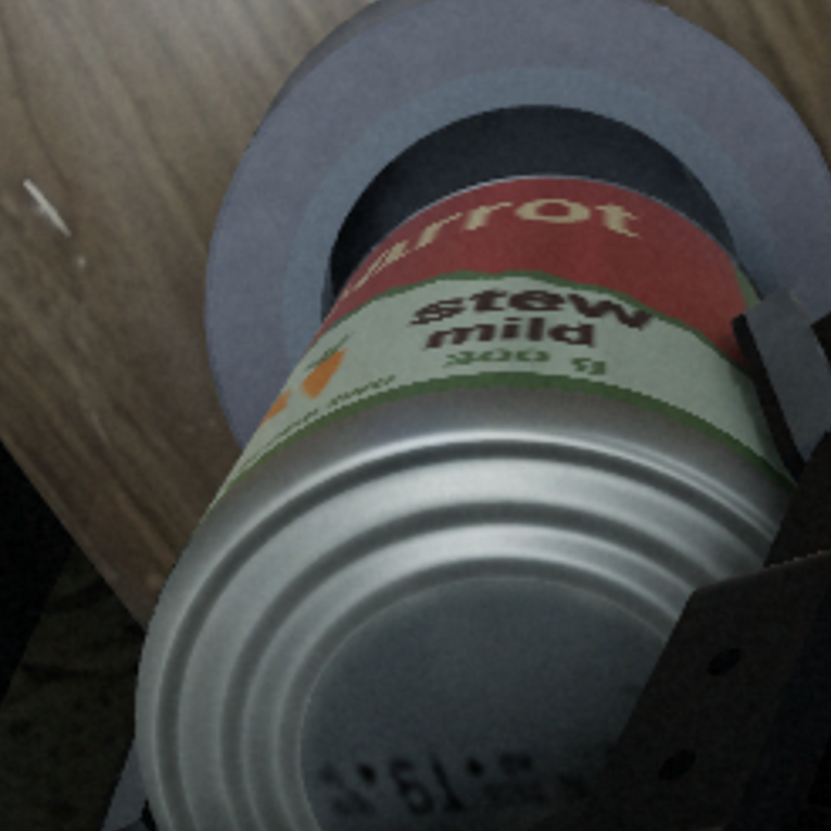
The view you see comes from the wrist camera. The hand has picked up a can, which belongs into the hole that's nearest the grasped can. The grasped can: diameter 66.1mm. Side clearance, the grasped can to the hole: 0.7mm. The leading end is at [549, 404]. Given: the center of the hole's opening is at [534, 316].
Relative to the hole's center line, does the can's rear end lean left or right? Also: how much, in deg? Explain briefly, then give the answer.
Leading end at [549, 404]
50 mm back along its center line: [534, 541]
If it were straight, that would be at [587, 545]
The difference has a component of 49.9 px left
At about 9.06 px/mm, that's 49.9 / 9.06 = 5.5 mm
Its rear end leans asin(5.5 / 50) = 6° that way, so its leading end points right
=> Left, 6°

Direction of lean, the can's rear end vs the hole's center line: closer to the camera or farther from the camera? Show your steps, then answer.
Leading end at [549, 404]
50 mm back along its center line: [534, 541]
If it were straight, that would be at [587, 545]
The difference has a component of 16.4 px closer to the camera
At about 8.21 px/mm, that's 16.4 / 8.21 = 2.0 mm
Its rear end leans asin(2.0 / 50) = 2° that way, so its leading end points farther from the camera
=> Closer

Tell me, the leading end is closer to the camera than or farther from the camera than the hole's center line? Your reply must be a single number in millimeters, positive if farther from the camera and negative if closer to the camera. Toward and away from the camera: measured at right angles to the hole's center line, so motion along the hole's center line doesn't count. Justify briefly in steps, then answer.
Leading end at [549, 404], hole at [534, 316]
Gap along the axis ≈ 36.2 mm
Pushed straight in, it lands at [530, 332]
Its miss has a component of 14.6 px farther from the camera
Scale that way ≈ 6.04 px/mm
Offset = 14.6 / 6.04 = 2.4 mm
=> 2.4

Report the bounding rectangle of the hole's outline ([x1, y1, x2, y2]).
[321, 105, 743, 514]

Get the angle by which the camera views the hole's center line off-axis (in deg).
16°

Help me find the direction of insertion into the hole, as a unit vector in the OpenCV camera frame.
[-0.03, -0.16, 0.99]

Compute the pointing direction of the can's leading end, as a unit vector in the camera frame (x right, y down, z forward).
[0.08, -0.15, 0.99]

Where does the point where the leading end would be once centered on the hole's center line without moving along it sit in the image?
[554, 385]
